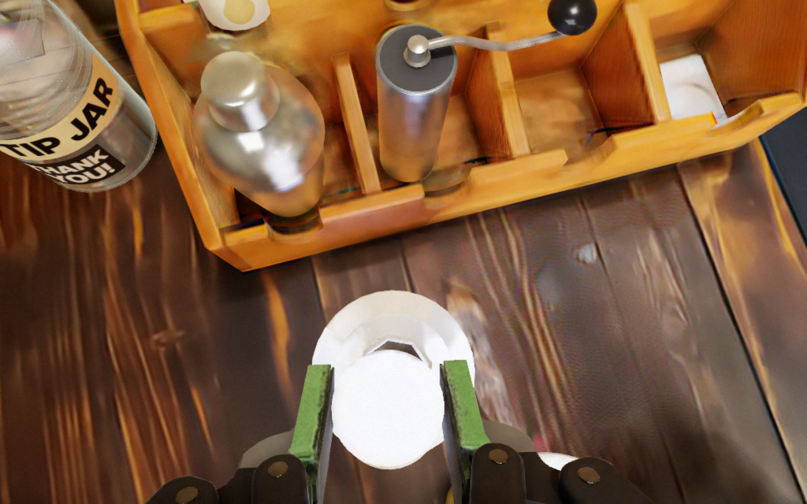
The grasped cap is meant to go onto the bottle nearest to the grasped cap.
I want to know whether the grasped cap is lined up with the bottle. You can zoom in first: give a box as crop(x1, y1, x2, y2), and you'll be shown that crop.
crop(190, 214, 480, 504)
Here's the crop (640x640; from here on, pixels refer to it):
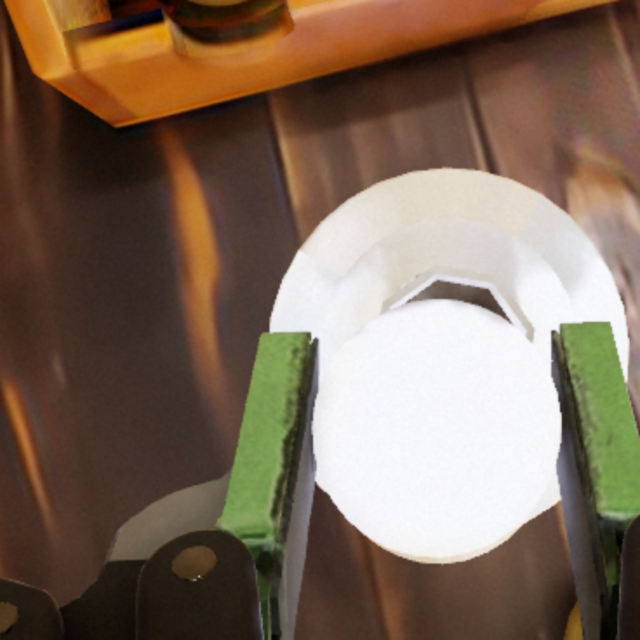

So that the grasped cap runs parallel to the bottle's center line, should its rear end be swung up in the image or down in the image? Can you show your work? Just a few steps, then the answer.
Leading end at (440, 441)
20 mm back along its center line: (436, 419)
If it were straight, that would be at (440, 455)
The difference has a component of 35.6 px up in the image
At about 8.03 px/mm, that's 35.6 / 8.03 = 4.4 mm
Its rear end leans asin(4.4 / 20) = 13° that way, so its leading end points down in the image
Final answer: down

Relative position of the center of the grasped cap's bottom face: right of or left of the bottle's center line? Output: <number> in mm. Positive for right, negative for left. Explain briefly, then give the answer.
Leading end at (440, 441), bottle at (452, 348)
Gap along the axis ≈ 14.3 mm
Pushed straight on, it lands at (439, 433)
Its miss has a component of 12.6 px left
Scale that way ≈ 6.15 px/mm
Offset = 12.6 / 6.15 = 2.0 mm
Final answer: -2.0

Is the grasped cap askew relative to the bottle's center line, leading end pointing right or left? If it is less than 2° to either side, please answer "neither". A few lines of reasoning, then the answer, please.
Leading end at (440, 441)
20 mm back along its center line: (436, 419)
If it were straight, that would be at (440, 455)
The difference has a component of 4.2 px left
At about 7.65 px/mm, that's 4.2 / 7.65 = 0.5 mm
Its rear end leans asin(0.5 / 20) = 1° that way, so its leading end points right
Final answer: neither

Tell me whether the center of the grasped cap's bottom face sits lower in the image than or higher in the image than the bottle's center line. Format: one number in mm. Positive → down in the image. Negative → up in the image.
13.4

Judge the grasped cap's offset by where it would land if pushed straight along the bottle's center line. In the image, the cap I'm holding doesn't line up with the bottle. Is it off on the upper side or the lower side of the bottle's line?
lower
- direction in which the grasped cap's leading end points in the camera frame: [0.00, 0.45, 0.90]
